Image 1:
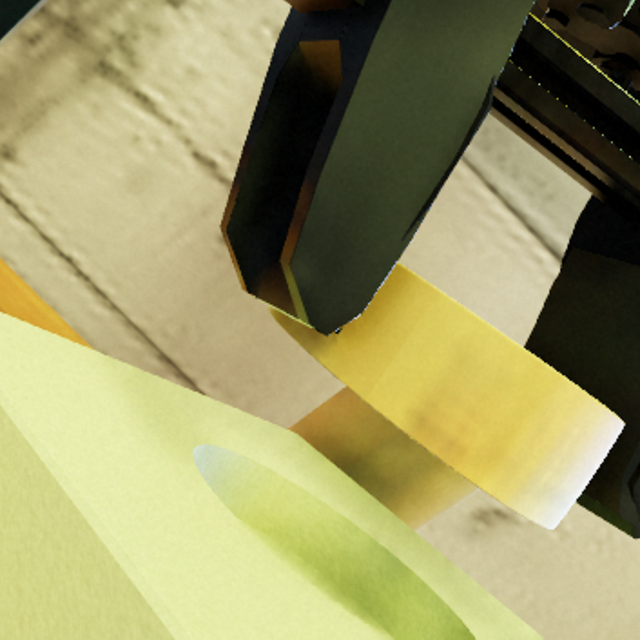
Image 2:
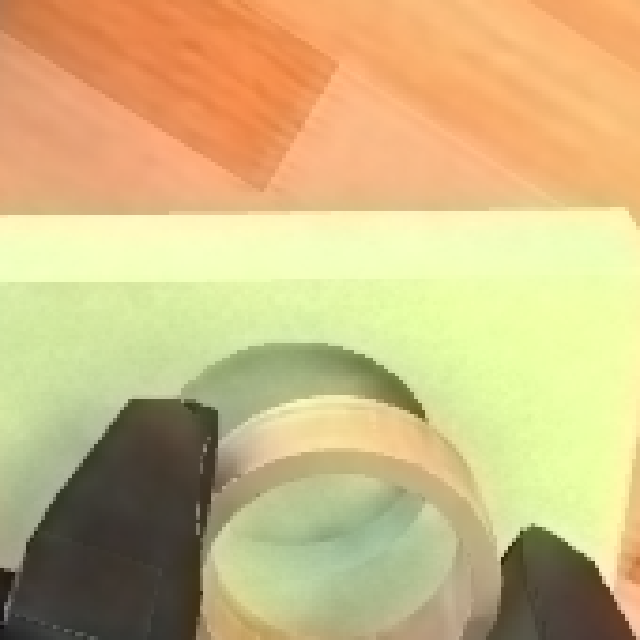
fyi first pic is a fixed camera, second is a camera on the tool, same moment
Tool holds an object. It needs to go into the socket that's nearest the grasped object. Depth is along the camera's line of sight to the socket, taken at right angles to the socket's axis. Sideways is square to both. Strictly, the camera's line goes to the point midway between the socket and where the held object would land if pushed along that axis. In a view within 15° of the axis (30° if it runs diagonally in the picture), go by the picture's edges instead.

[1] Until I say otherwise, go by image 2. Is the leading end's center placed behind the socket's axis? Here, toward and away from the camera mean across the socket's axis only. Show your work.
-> Image 2: leading end at [334, 534], socket at [295, 467]
Image 1: leading end at [399, 407], socket at [330, 544]
Let g be the gap along the axis, d the offset away from image 2's camera, and s the offset to the right in image 2
s ≈ 4.8 mm
In image 2 it looks 9.3 mm out along the axis: 0.54 g + 0.84 d - 0.02 s = 9.3
In image 1 it looks 18.7 mm out along the axis: 0.98 g + 0.1 d - 0.19 s = 18.7
Solving: g = 20.2 mm, d = -1.8 mm
Answer: no
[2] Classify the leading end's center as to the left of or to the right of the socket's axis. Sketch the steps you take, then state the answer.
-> Leading end at [334, 534], socket at [295, 467]
Gap along the axis ≈ 20.4 mm
Pushed straight in, it lands at [327, 453]
Its miss has a component of 32.5 px to the right
Scale that way ≈ 6.76 px/mm
Offset = 32.5 / 6.76 = 4.8 mm
Answer: right
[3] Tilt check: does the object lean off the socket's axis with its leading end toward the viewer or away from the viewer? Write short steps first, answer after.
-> If it were straight, the object would be seen about 36° from end-on
It's seen about 30° from end-on
Its back end leans 36 - 30 = 6° toward the viewer, so its leading end points away from the viewer
Answer: away
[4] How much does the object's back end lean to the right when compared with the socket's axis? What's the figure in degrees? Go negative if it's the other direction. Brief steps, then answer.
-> Leading end at [334, 534]
10 mm back along its center line: [336, 574]
If it were straight, that would be at [338, 580]
The difference has a component of 1.6 px to the left
At about 7.86 px/mm, that's 1.6 / 7.86 = 0.2 mm
Its back end leans asin(0.2 / 10) = 1° that way, so its leading end points to the right
Answer: -1
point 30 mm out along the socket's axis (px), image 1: [437, 343]
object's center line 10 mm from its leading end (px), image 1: [443, 343]
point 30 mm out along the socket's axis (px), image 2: [301, 593]
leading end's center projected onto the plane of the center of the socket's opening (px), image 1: [323, 550]
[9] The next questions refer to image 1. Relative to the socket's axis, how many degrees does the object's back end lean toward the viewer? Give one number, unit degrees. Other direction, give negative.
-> 2
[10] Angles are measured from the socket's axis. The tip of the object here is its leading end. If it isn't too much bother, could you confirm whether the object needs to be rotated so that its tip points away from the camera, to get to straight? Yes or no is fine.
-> No
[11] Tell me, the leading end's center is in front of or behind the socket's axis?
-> in front
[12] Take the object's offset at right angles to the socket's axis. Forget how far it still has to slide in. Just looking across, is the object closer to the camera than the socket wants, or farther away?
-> closer
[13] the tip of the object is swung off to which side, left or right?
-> left
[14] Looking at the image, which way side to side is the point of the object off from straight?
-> Left
